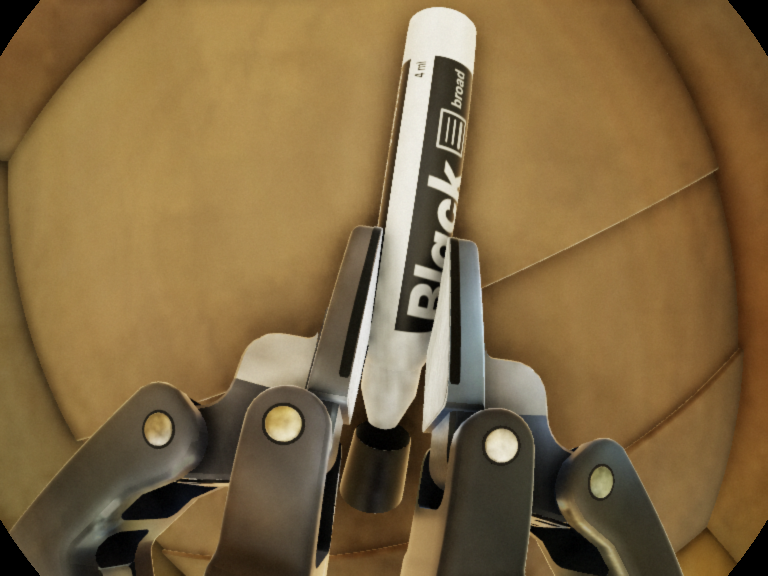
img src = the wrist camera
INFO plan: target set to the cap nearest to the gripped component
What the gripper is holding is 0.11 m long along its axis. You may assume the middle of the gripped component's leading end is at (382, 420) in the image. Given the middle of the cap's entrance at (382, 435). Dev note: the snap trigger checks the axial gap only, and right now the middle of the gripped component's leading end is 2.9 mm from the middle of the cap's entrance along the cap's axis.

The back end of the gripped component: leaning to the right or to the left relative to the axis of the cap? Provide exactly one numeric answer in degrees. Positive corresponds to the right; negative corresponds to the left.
-1
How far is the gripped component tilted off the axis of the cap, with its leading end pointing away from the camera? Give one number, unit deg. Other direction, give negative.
1
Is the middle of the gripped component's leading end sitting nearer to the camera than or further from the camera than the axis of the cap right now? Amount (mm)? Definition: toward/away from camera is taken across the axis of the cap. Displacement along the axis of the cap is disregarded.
2.6 mm further
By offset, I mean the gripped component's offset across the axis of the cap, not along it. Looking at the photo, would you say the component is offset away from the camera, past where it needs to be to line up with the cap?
Yes
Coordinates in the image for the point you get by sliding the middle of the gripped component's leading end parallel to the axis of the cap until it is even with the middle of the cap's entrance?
(381, 429)
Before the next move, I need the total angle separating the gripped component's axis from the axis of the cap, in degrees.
1
